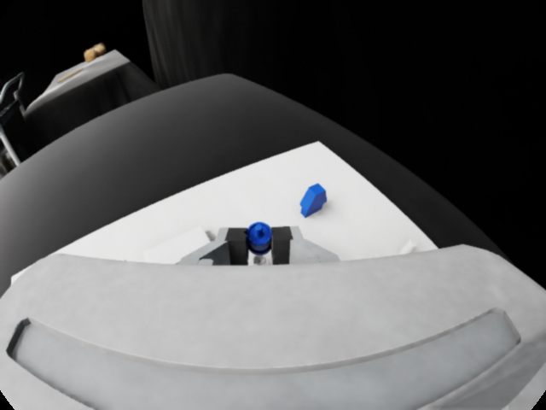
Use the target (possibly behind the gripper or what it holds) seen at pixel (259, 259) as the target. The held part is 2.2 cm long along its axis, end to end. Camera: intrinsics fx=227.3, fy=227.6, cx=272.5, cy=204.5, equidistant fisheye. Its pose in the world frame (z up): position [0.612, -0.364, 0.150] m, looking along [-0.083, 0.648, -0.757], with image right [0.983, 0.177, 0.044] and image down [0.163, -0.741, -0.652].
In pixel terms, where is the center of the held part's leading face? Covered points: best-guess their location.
(259,243)
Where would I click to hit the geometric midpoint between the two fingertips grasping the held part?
(259,237)
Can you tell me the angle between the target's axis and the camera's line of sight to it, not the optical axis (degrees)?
27 degrees
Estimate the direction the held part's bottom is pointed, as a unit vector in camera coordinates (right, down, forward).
[-0.03, 0.53, 0.85]
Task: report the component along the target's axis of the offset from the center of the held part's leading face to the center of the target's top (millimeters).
15.7 mm
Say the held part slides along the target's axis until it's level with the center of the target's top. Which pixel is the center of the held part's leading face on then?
(260,256)
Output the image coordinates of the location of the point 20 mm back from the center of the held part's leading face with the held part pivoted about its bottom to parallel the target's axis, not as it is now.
(259,223)
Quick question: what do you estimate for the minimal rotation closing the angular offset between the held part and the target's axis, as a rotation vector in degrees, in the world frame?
[-9, -1, 0]
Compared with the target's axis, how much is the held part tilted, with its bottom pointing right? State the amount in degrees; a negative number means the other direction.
1
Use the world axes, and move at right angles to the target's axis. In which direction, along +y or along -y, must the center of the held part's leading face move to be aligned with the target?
-y
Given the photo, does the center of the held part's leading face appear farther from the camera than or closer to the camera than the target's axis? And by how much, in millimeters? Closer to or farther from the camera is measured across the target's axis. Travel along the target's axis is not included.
farther, 2.3 mm
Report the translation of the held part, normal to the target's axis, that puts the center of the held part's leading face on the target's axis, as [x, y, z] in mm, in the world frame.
[-0.1, -2.3, 0.0]
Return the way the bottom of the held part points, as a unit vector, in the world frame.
[-0.02, 0.15, -0.99]
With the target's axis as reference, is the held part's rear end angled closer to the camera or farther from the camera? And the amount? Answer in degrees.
closer, 9 degrees
